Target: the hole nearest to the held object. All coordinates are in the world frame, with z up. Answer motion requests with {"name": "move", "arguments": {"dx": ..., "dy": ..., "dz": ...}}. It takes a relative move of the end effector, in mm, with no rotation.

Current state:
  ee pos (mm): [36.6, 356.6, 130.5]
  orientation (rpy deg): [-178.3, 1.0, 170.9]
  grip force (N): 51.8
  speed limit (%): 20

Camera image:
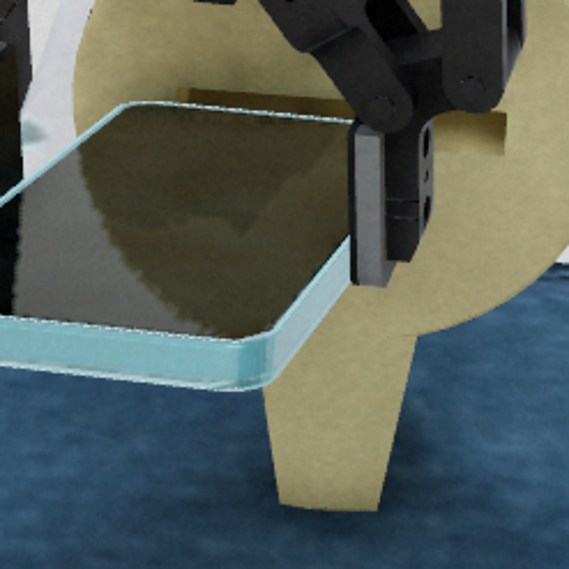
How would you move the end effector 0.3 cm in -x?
{"name": "move", "arguments": {"dx": -3.0, "dy": 0.0, "dz": 0.0}}
